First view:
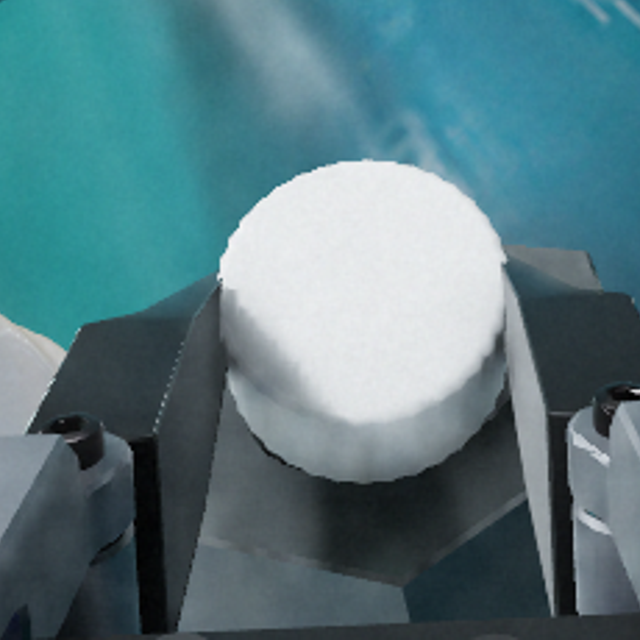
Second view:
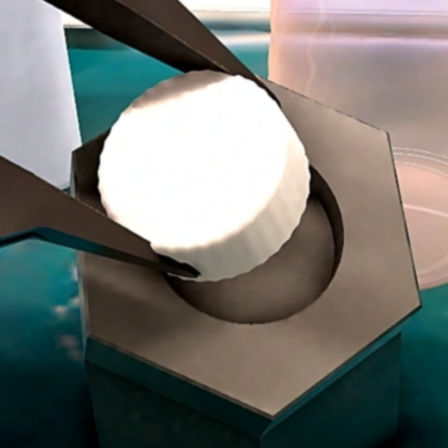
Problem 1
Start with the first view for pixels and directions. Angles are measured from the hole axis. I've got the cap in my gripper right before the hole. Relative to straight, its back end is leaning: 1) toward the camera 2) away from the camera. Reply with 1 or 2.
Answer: 1

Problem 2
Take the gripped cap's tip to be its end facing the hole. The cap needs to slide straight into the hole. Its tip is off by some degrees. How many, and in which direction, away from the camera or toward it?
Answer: 27 degrees, away from the camera.

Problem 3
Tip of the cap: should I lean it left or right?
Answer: Right.

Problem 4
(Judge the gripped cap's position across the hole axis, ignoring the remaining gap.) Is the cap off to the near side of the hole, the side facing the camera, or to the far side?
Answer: near

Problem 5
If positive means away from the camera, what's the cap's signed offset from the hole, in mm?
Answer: -8 mm
